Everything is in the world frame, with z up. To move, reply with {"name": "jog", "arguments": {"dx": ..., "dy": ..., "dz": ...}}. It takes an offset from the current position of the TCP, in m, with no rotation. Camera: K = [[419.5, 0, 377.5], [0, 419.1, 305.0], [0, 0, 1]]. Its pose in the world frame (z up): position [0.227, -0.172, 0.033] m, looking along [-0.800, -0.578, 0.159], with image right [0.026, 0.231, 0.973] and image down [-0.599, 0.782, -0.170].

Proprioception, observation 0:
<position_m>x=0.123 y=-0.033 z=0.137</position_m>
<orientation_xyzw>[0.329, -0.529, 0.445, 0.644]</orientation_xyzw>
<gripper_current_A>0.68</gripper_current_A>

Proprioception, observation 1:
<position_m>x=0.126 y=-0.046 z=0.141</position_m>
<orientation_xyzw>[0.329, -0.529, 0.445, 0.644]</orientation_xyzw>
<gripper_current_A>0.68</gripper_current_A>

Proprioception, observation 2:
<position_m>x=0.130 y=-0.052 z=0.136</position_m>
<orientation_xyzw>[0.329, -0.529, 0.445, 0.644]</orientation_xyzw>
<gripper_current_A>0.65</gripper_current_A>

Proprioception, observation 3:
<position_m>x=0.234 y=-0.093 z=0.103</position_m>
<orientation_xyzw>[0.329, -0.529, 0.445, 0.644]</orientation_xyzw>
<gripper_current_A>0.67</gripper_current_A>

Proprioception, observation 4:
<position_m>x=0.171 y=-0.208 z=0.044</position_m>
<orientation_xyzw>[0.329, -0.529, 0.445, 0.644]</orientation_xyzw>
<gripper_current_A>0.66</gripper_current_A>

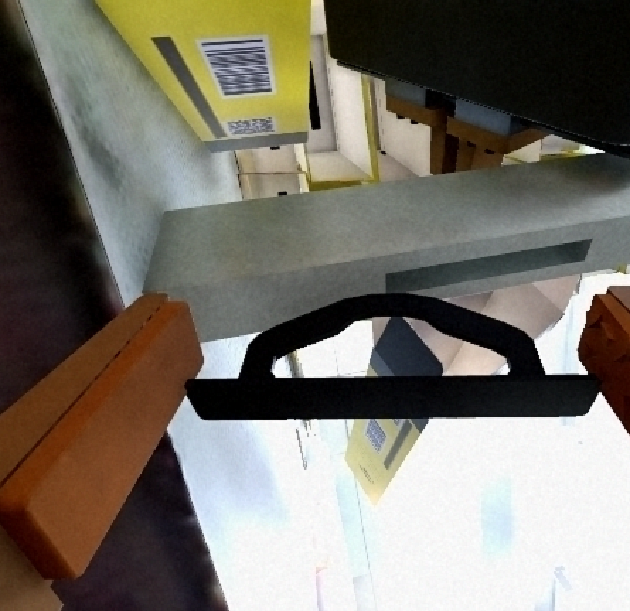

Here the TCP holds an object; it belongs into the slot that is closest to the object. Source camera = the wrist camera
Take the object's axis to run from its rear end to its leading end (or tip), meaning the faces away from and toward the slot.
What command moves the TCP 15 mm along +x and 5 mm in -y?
{"name": "jog", "arguments": {"dx": 0.015, "dy": -0.005, "dz": 0.000}}
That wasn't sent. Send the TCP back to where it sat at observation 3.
{"name": "jog", "arguments": {"dx": 0.063, "dy": 0.115, "dz": 0.059}}
